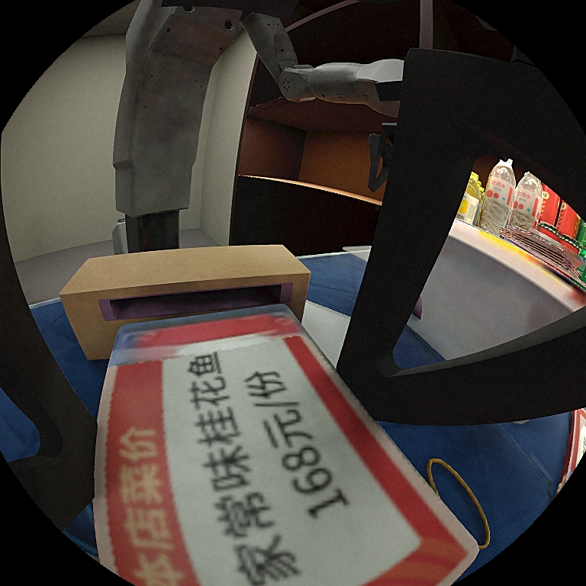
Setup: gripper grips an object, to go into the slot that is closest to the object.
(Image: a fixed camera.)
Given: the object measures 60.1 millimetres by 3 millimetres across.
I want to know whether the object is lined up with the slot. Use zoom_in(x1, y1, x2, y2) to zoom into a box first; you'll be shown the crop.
zoom_in(50, 160, 380, 490)
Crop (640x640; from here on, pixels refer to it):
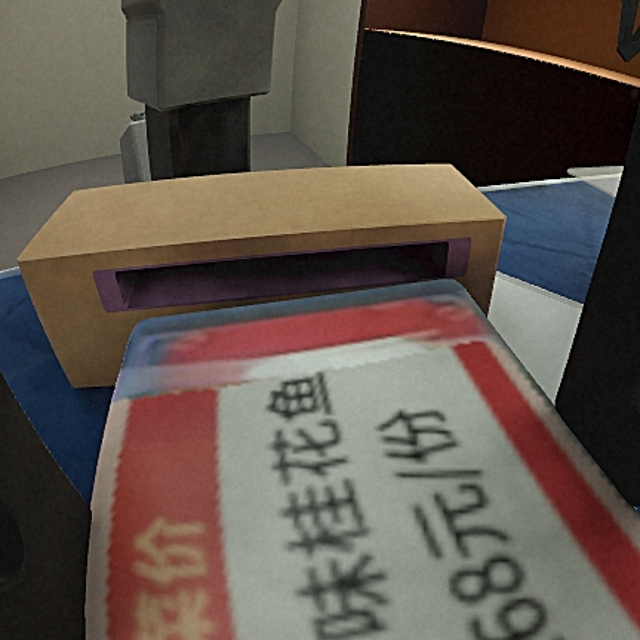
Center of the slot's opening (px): (282, 274)
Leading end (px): (296, 305)
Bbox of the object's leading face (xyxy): [138, 276, 452, 332]
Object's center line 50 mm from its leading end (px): (363, 586)
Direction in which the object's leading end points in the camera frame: [-0.40, -0.46, 0.79]
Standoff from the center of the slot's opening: 7 mm
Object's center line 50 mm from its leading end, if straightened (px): (360, 594)
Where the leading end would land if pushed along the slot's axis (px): (294, 283)

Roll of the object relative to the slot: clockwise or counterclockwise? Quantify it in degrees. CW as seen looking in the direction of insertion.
Counterclockwise, 2°

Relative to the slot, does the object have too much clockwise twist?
No.

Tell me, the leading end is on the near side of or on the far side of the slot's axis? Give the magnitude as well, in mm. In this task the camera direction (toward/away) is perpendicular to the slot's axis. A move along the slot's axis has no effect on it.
Far side, 2 mm

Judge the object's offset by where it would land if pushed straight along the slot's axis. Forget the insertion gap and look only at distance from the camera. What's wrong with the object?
Too far from the camera.
